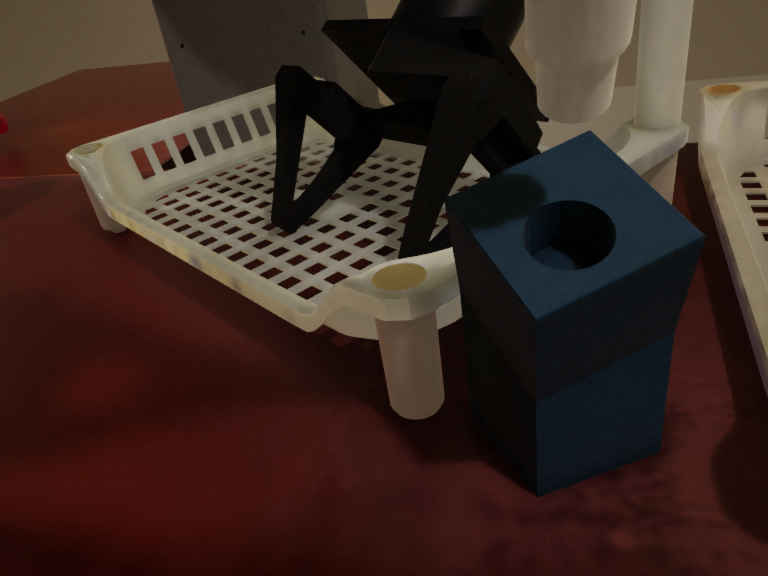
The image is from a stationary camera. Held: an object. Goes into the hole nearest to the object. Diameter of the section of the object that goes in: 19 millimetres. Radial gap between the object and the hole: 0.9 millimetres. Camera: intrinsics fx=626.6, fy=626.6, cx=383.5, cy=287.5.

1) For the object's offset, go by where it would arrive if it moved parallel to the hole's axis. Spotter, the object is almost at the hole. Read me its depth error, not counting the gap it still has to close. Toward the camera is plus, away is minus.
-13.0 mm
